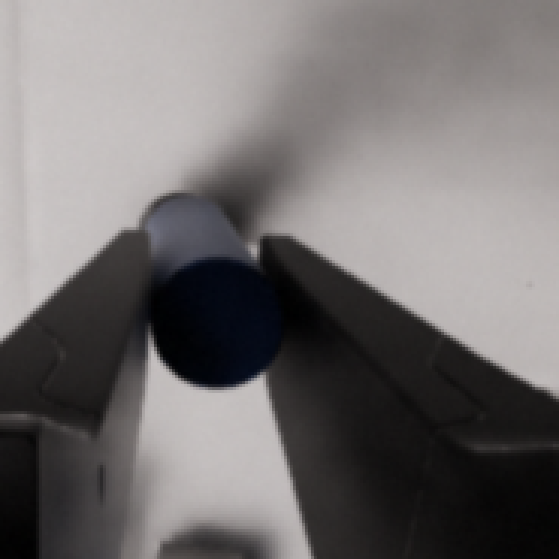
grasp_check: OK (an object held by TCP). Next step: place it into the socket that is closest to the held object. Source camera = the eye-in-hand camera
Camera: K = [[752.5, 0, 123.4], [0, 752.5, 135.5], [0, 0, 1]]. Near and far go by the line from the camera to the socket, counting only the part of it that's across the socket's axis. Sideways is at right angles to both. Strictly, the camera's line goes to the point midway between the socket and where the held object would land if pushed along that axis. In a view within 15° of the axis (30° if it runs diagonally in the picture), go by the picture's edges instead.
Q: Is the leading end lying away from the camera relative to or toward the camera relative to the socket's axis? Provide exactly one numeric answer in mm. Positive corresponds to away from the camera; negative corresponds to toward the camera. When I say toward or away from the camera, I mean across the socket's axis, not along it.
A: -1
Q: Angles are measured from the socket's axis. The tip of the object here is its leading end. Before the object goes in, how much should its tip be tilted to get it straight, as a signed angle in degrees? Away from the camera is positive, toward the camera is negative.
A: -10°
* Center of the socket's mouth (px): (181, 237)
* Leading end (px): (187, 238)
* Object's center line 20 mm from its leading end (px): (197, 264)
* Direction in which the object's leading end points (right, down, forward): [0.01, -0.07, 1.00]
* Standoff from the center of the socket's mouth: 3 mm
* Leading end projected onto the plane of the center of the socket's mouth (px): (189, 234)
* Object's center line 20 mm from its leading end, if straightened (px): (168, 273)
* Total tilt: 14°
